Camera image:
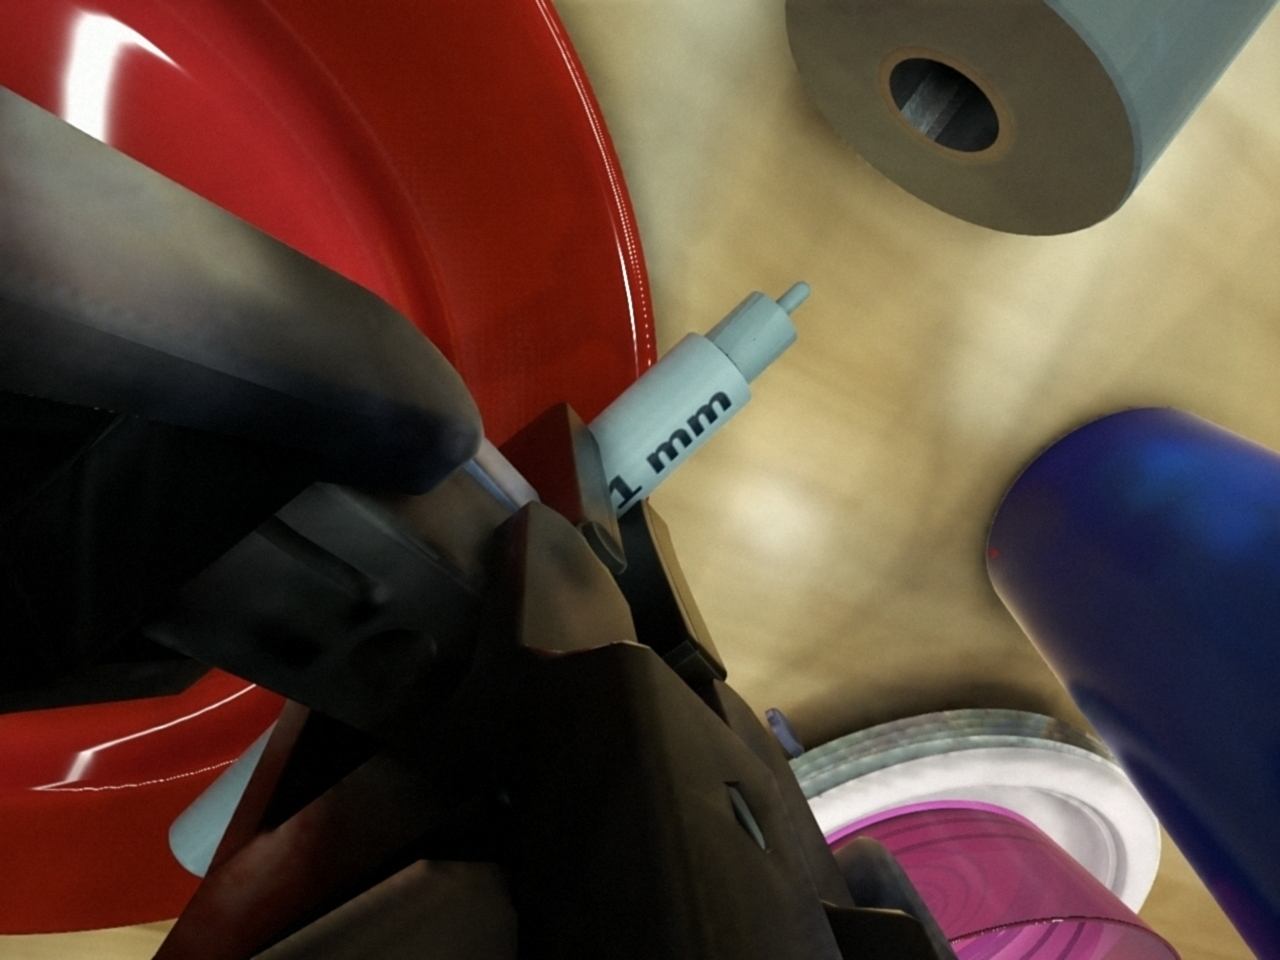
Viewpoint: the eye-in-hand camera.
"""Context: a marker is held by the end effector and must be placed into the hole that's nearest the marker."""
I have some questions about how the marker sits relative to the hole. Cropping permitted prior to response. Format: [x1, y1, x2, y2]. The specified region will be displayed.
[520, 0, 1200, 680]
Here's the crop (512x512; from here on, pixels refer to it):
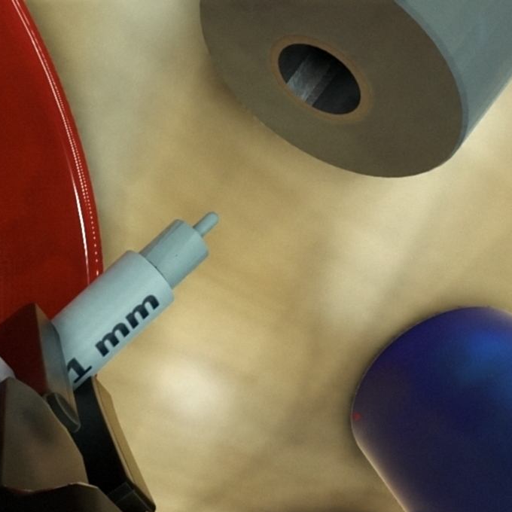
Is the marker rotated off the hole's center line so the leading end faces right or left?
Right
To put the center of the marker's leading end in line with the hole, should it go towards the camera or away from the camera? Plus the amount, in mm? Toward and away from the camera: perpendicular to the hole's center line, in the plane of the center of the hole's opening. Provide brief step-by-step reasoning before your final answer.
Leading end at [216, 214], hole at [318, 80]
Gap along the axis ≈ 26.2 mm
Pushed straight in, it lands at [306, 95]
Its miss has a component of 18.8 px away from the camera
Scale that way ≈ 3.26 px/mm
Offset = 18.8 / 3.26 = 5.8 mm
Final answer: Towards, 5.8 mm
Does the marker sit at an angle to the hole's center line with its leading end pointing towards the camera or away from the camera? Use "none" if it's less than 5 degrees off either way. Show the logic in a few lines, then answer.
If it were straight, the marker would be seen about 73° from end-on
It's seen about 66° from end-on
Its tail end leans 73 - 66 = 7° towards the camera, so its leading end points away from the camera
Final answer: Away
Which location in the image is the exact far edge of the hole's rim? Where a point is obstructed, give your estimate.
[302, 100]
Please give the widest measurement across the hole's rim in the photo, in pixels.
94 px
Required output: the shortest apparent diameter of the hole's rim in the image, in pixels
54 px
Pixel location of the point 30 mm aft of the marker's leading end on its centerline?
[94, 328]
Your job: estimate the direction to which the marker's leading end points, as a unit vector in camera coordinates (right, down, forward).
[0.73, -0.68, 0.11]
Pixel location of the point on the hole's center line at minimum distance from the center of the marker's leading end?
[223, 205]
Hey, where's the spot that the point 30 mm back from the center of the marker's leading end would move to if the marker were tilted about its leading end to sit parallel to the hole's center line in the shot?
[114, 349]
